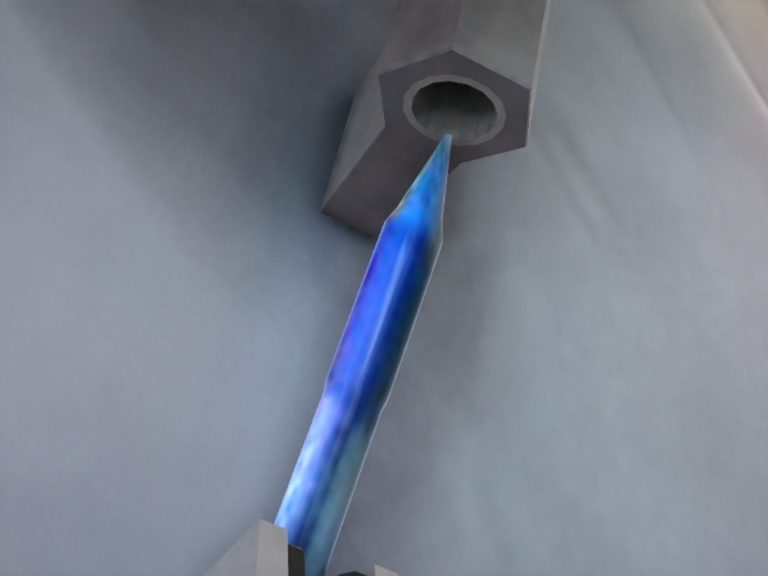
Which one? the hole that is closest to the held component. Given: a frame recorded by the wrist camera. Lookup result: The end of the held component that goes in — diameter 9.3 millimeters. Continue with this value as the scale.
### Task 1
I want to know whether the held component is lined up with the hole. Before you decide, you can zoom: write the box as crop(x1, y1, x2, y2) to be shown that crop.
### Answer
crop(320, 40, 610, 330)
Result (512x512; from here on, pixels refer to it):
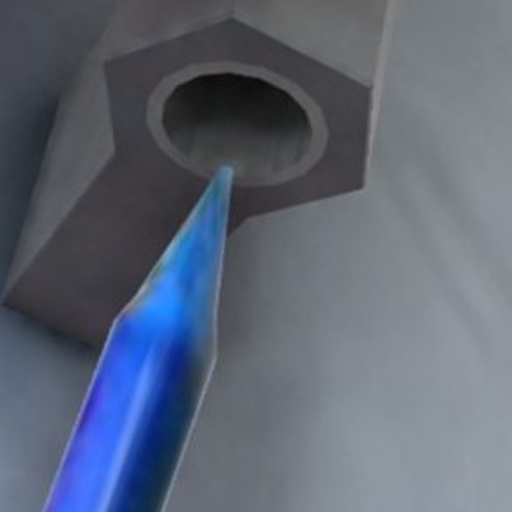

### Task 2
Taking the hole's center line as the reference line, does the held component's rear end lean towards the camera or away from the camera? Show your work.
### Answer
If it were straight, the held component would be seen about 51° from end-on
It's seen about 60° from end-on
Its rear end leans 60 - 51 = 9° away from the camera, so its leading end points towards the camera
=> Away

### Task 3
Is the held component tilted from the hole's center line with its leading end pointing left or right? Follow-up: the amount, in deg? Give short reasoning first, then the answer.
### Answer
Leading end at [226, 169]
30 mm back along its center line: [123, 463]
If it were straight, that would be at [163, 451]
The difference has a component of 36.8 px left
At about 12.02 px/mm, that's 36.8 / 12.02 = 3.1 mm
Its rear end leans asin(3.1 / 30) = 6° that way, so its leading end points right
=> 6° right

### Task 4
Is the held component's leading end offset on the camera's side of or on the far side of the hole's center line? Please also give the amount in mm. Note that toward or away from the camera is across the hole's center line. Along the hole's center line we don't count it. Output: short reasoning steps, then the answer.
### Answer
Leading end at [226, 169], hole at [236, 127]
Gap along the axis ≈ 2.7 mm
Pushed straight in, it lands at [231, 146]
Its miss has a component of 20.0 px away from the camera
Scale that way ≈ 7.22 px/mm
Offset = 20.0 / 7.22 = 2.8 mm
=> 2.8 mm to the far side

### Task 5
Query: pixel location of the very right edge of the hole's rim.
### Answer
[311, 143]

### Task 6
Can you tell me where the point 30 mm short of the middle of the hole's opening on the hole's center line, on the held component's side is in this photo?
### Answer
[173, 407]

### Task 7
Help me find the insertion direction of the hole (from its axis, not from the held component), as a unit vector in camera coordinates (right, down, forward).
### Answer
[0.21, -0.85, 0.48]

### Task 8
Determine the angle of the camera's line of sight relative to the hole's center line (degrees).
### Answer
50

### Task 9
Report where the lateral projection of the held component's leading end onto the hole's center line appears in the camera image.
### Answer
[231, 150]
